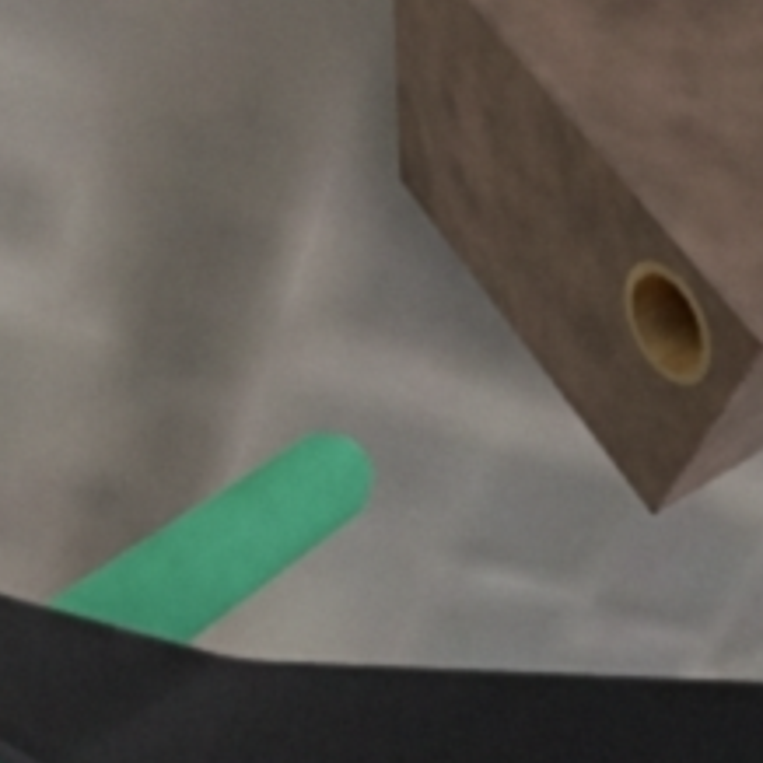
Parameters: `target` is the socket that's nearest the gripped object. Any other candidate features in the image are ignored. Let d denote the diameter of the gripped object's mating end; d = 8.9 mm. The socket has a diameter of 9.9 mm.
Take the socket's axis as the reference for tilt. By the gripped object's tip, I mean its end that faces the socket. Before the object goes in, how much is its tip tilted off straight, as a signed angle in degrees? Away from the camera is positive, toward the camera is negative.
+19°

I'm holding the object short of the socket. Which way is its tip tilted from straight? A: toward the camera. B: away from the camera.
B

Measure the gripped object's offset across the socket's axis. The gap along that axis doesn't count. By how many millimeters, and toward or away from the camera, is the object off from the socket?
5 mm away from the camera.

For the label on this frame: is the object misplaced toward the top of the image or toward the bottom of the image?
Top

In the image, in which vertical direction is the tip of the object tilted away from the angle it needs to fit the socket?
Up

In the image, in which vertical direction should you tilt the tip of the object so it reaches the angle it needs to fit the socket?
Down
